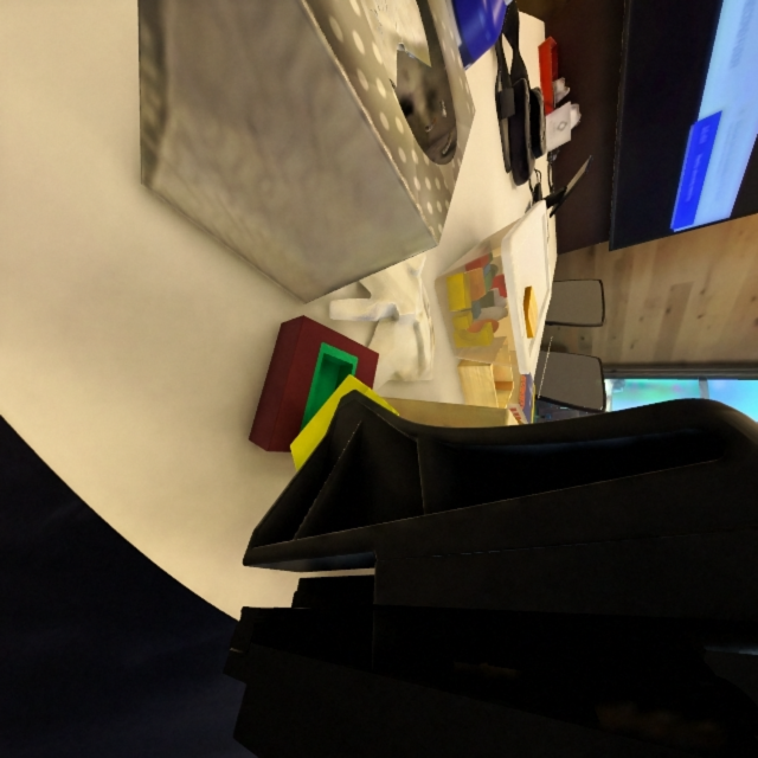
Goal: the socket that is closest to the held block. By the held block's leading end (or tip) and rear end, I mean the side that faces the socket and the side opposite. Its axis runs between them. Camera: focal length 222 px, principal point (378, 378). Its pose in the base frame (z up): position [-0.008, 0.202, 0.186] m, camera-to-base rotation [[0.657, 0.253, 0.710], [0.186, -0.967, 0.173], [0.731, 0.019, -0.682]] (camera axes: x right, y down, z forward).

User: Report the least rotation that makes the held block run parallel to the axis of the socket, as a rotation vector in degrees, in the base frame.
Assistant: [-19, 12, 0]

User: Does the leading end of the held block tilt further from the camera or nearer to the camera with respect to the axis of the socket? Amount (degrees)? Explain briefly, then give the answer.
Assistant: Leading end at (336, 419)
10 mm back along its center line: (341, 426)
If it were straight, that would be at (345, 421)
The difference has a component of 2.6 px nearer to the camera
At about 1.21 px/mm, that's 2.6 / 1.21 = 2.1 mm
Its rear end leans asin(2.1 / 10) = 12° that way, so its leading end points further from the camera
Answer: Further, 12°

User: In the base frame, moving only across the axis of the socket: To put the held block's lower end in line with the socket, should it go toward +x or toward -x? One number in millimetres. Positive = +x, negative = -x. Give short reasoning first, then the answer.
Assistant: Move toward the bottom of the picture ≈ -17.0 mm, along [0.03, -1.00, 0.00]
Move further from the camera ≈ 9.7 mm, along [1.00, 0.03, 0.00]
x: -17.0 × 0.03 + 9.7 × 1.0 = 9.2 mm
Answer: 9.2

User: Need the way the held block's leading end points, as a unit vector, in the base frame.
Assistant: [0.21, 0.32, -0.92]

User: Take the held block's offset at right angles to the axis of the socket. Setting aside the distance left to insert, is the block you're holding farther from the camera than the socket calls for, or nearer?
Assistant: Nearer

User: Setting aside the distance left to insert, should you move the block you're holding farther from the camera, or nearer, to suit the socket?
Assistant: Farther

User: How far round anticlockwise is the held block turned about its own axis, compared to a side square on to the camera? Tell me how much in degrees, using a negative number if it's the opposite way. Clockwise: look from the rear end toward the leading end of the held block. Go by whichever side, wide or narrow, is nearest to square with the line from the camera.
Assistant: 17

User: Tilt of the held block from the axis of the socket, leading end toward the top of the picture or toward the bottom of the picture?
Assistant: Up

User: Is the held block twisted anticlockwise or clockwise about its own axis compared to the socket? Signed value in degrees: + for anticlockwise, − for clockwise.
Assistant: -19

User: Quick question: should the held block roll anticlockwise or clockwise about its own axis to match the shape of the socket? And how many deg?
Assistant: Anticlockwise, 19°
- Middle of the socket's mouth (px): (331, 394)
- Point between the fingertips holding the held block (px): (367, 405)
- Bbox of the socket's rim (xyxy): [304, 352, 353, 434]
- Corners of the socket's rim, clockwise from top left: (323, 352), (353, 364), (338, 434), (304, 431)
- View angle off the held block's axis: 32°
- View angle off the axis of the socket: 35°
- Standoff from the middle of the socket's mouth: 25.0 mm
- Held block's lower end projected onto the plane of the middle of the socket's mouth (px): (316, 414)
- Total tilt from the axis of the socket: 23°
